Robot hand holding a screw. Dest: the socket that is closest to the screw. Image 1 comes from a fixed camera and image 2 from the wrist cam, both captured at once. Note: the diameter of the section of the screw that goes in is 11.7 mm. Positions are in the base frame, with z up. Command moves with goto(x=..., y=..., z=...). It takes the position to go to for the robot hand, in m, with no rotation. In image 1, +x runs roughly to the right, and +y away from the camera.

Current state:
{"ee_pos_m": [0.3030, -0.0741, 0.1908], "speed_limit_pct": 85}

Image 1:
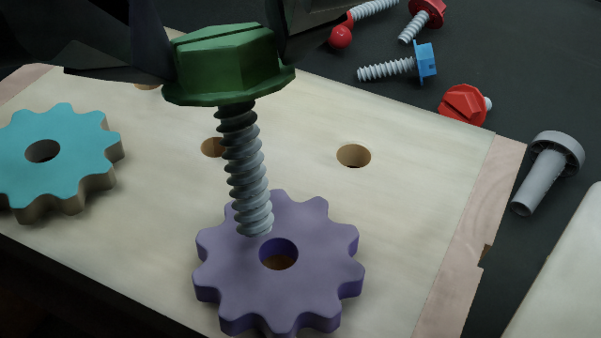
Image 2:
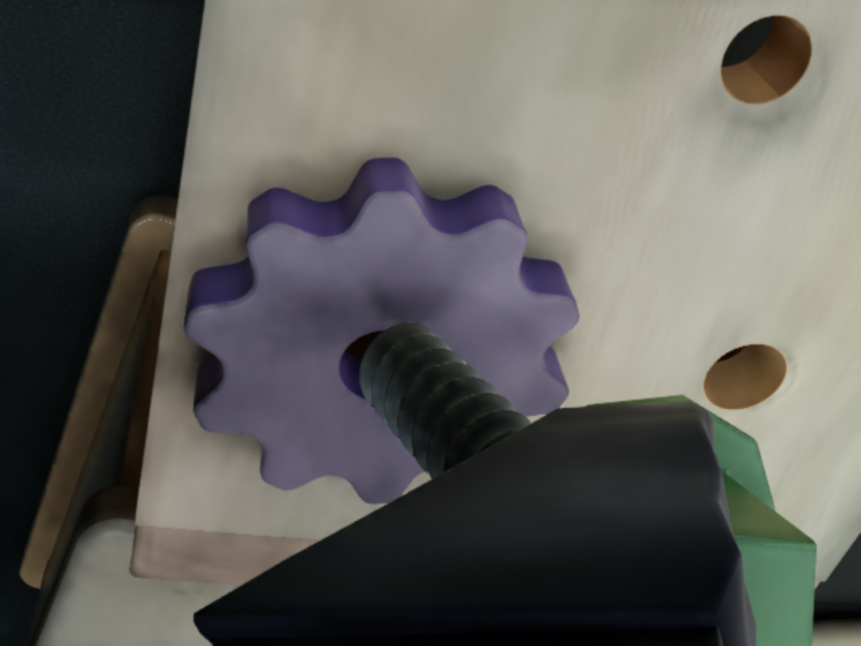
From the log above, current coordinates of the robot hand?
[0.3030, -0.0741, 0.1908]
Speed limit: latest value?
85%
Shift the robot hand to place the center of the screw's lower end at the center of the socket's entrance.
goto(x=0.3098, y=-0.0774, z=0.1831)
